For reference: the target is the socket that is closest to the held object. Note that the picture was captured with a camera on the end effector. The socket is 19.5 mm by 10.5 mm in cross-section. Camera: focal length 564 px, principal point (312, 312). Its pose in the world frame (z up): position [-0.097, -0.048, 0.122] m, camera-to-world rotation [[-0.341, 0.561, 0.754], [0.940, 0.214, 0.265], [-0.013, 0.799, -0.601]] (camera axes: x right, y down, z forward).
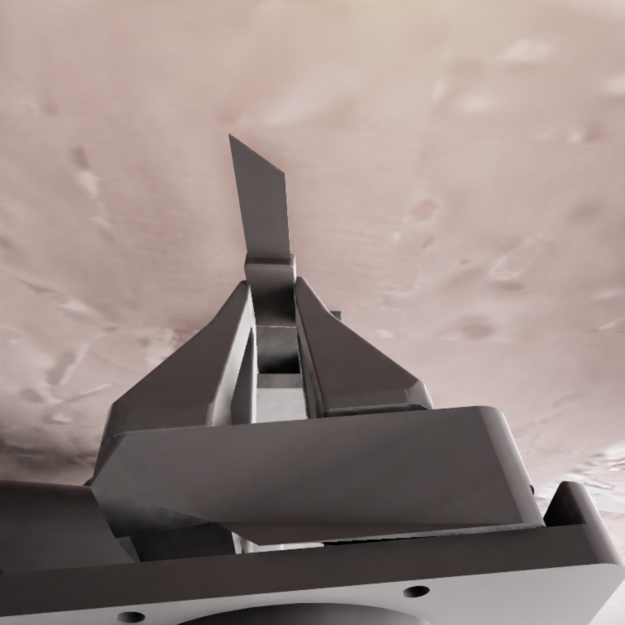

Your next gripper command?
Twist the held object 2 degrees counterclockwise, as seen from its back end. Shift the held object 3.2 mm toward the camera. Then slide it straight in.
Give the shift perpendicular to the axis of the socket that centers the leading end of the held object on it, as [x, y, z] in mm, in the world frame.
[-0.2, 0.6, 3.2]
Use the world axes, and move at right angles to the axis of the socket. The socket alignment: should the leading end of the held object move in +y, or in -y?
+y
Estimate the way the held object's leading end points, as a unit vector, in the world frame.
[0.93, 0.36, 0.00]
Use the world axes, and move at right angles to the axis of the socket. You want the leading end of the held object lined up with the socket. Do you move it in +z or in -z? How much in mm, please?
3.2 mm +z
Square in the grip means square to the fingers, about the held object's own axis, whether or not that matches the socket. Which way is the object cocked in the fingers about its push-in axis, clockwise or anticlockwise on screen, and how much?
clockwise, 8°
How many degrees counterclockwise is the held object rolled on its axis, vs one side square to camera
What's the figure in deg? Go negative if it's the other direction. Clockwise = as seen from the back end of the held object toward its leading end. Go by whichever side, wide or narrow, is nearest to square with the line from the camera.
-11
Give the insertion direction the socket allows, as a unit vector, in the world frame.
[0.93, 0.36, 0.00]
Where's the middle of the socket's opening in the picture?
(281, 360)
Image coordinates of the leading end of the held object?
(276, 321)
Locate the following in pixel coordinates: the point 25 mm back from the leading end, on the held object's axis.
(270, 270)
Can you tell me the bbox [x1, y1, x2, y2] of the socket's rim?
[252, 347, 310, 373]
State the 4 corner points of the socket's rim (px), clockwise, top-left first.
(254, 347), (310, 347), (309, 373), (252, 373)
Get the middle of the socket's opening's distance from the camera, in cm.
19.5 cm
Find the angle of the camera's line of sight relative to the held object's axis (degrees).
36
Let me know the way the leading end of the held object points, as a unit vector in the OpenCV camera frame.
[0.02, 0.60, 0.80]
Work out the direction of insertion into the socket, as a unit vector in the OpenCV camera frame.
[0.02, 0.60, 0.80]
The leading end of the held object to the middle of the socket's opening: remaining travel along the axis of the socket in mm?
18.5 mm
